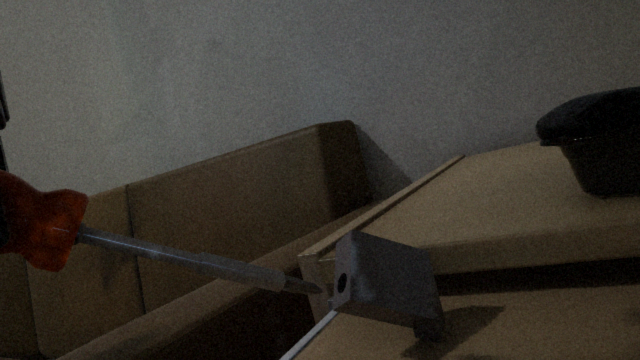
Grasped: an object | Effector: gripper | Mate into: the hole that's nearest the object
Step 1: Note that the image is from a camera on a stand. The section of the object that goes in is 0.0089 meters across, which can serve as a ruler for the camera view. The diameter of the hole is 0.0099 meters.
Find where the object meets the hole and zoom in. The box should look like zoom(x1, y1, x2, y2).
zoom(250, 250, 360, 360)
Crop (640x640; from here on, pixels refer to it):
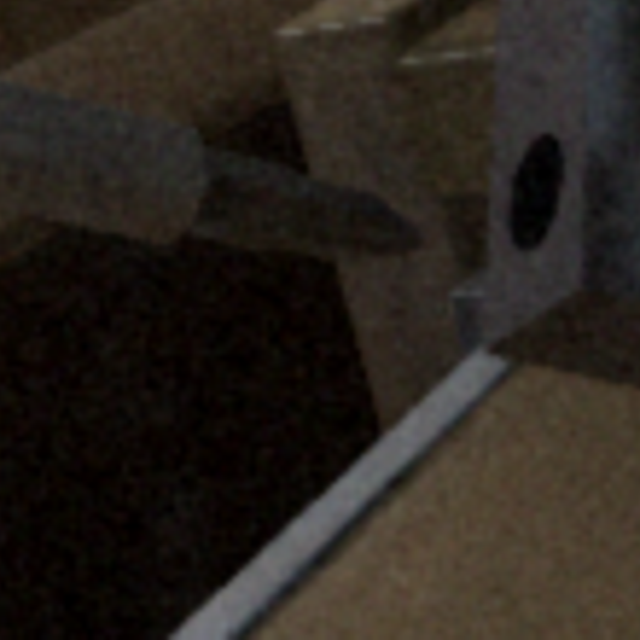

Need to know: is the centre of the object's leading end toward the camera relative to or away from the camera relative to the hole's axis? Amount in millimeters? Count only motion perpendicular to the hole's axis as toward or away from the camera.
Toward, 4.4 mm

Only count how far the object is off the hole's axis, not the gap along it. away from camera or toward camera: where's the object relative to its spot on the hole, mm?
toward camera, 4.4 mm

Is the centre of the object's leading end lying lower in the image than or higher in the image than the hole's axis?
Lower

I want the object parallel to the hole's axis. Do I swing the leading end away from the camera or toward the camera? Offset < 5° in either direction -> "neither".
Toward

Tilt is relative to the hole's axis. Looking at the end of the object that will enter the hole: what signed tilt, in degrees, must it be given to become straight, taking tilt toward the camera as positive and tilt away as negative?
9°

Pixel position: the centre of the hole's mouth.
[535, 192]

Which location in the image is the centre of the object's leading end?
[415, 242]

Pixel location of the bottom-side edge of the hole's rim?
[522, 251]

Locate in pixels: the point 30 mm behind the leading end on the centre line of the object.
[83, 162]

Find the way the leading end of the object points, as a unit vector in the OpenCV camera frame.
[0.83, 0.32, 0.45]

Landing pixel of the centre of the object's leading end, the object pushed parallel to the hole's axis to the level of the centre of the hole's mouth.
[541, 272]
